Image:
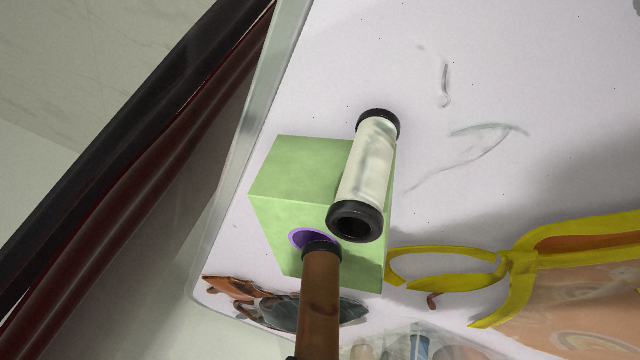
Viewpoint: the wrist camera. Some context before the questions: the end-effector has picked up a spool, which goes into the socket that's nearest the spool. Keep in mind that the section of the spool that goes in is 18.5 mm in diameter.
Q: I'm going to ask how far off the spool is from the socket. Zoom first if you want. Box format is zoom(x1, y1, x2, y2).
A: zoom(200, 150, 410, 360)
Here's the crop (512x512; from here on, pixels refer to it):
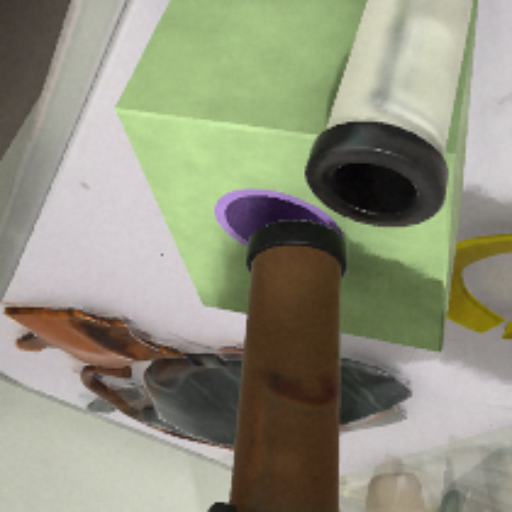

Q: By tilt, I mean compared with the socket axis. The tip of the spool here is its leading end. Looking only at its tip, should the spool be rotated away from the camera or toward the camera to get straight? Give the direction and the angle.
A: Toward the camera, 4.2°

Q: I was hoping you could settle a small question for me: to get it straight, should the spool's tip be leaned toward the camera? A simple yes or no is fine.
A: Yes

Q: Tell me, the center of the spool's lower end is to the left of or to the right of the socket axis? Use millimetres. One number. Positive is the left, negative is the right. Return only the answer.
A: -4.4

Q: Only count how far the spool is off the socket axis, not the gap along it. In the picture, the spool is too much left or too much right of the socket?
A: Too much right

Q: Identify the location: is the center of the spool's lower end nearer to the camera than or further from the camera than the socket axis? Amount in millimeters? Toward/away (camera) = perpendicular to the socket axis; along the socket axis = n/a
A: Nearer, 0.9 mm
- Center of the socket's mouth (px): (278, 227)
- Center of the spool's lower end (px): (297, 245)
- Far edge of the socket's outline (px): (271, 252)
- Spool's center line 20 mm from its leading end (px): (291, 349)
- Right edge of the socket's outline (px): (332, 243)
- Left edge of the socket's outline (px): (224, 211)
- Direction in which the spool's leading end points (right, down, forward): [0.05, -0.73, 0.68]
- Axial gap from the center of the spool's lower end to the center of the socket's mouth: 2.9 mm
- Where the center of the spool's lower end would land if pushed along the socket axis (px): (301, 231)
